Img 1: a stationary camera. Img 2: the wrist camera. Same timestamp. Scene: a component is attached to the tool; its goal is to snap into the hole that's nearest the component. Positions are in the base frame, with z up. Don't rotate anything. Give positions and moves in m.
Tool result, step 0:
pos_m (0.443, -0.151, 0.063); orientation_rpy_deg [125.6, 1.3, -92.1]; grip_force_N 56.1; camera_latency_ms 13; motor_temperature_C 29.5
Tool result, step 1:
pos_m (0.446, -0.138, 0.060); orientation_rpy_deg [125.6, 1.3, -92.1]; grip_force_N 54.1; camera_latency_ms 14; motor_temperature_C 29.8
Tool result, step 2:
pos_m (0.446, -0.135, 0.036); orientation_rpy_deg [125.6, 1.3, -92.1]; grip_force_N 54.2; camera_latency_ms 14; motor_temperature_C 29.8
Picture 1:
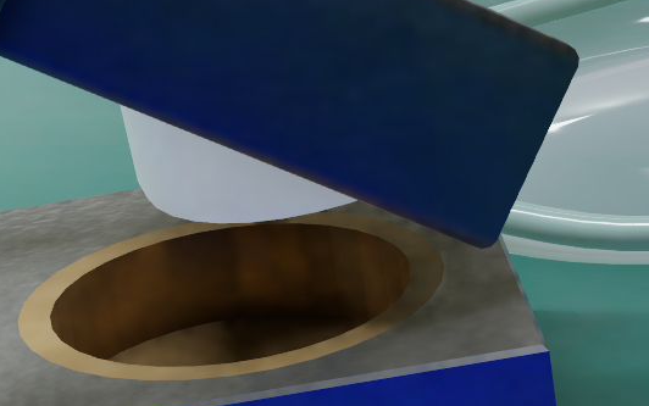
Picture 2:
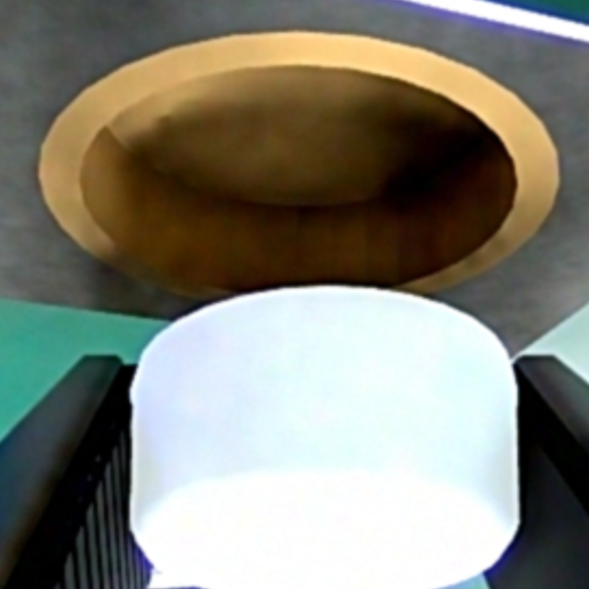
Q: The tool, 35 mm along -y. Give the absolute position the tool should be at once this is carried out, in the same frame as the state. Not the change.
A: (0.446, -0.170, 0.036)

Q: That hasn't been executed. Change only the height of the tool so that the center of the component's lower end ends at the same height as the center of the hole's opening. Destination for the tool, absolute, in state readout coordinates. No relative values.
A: (0.446, -0.135, 0.024)

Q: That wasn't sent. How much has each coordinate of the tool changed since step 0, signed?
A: (0.003, 0.016, -0.027)

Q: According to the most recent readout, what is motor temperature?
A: 29.8 C
